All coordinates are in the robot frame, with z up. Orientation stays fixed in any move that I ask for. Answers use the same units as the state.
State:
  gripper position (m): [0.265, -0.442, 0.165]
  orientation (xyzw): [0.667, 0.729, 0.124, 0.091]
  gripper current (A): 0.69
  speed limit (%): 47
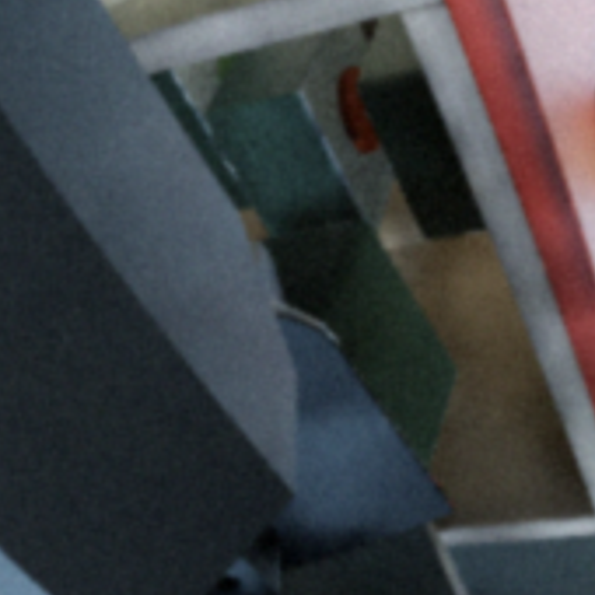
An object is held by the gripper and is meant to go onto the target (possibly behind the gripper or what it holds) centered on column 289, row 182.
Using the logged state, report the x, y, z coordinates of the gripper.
[0.265, -0.442, 0.165]
